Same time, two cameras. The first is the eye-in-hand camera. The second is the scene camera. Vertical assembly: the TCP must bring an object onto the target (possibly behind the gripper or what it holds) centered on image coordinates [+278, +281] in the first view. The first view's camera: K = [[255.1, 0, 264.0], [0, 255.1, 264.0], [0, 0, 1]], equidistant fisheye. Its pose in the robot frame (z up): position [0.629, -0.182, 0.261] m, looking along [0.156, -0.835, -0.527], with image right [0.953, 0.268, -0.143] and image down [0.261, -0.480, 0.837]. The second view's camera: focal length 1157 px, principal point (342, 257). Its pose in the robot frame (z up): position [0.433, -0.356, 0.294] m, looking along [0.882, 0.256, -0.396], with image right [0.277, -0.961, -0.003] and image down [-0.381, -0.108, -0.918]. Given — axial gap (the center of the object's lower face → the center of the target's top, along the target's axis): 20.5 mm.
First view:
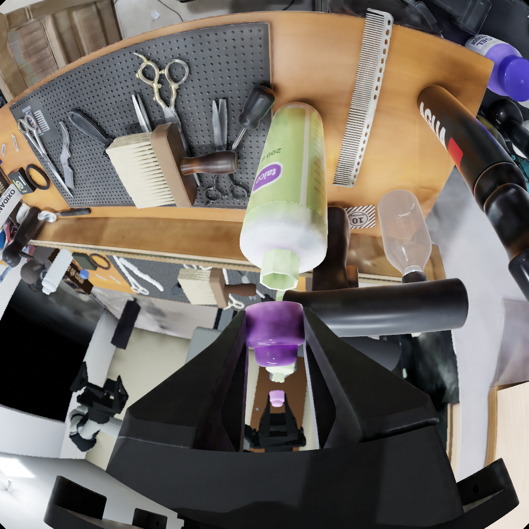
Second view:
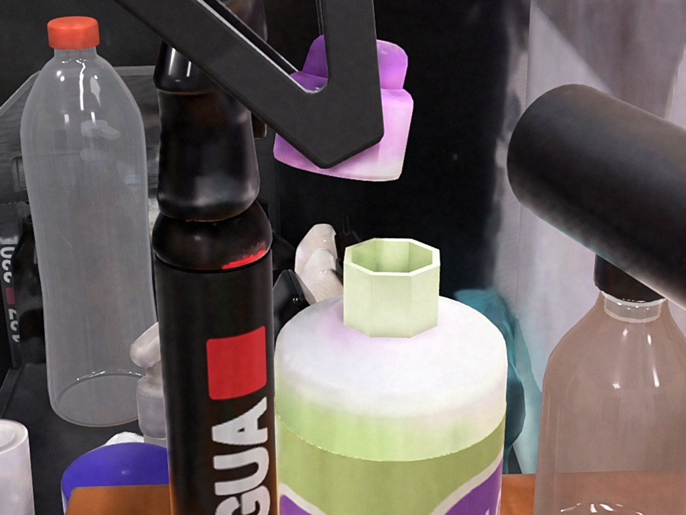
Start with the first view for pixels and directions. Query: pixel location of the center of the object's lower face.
(273, 307)

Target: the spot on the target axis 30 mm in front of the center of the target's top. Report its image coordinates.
(271, 333)

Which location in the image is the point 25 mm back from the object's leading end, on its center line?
(276, 360)

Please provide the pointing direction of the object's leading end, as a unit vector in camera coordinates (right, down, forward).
[-0.05, -0.92, 0.38]

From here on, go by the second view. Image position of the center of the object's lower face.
(336, 167)

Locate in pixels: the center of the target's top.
(391, 255)

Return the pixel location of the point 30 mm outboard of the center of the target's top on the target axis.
(393, 124)

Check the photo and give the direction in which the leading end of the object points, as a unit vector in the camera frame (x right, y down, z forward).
[-0.17, 0.96, 0.21]

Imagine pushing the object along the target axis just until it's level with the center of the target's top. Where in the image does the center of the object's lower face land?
(336, 256)

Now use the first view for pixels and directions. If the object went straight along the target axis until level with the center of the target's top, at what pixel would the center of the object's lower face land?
(278, 270)

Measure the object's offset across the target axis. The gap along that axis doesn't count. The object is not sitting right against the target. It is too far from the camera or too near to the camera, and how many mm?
Too near to the camera, by 12.1 mm.

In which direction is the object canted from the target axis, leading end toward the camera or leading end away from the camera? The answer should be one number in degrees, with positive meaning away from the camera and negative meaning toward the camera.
-10

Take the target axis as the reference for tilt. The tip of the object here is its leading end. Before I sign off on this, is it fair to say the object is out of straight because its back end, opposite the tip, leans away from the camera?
Yes

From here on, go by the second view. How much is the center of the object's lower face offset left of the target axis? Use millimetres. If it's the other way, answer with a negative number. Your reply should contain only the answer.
12.1

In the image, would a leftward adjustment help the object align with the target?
No
